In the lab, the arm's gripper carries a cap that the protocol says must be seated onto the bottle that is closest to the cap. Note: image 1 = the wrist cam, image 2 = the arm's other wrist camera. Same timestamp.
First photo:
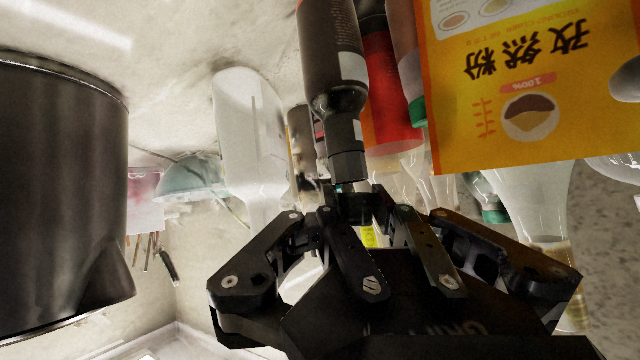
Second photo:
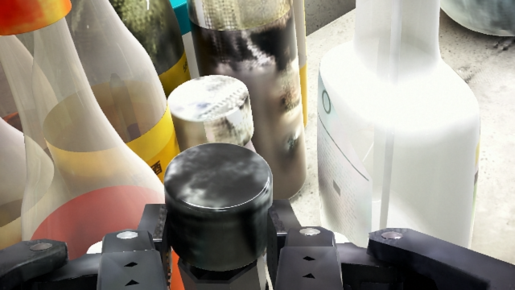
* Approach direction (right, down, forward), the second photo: [0.11, 0.79, 0.61]
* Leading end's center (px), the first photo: [350, 193]
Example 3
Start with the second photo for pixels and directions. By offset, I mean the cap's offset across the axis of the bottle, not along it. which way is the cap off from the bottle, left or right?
right
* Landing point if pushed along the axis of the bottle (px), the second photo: [223, 249]
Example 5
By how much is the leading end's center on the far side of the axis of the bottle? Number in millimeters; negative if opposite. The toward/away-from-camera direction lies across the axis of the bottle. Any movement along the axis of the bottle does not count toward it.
0
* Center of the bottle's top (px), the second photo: [219, 251]
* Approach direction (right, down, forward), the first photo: [-0.15, -0.98, 0.11]
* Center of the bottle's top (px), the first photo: [350, 181]
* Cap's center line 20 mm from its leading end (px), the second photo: [218, 184]
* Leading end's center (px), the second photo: [219, 231]
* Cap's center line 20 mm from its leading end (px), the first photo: [351, 219]
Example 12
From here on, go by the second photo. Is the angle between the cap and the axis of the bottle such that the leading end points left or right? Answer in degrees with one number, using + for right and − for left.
-7
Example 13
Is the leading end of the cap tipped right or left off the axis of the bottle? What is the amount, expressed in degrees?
Left, 7°
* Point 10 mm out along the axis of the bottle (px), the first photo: [352, 194]
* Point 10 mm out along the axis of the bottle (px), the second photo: [214, 230]
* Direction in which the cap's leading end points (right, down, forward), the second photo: [-0.01, 0.80, 0.60]
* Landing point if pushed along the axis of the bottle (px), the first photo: [348, 182]
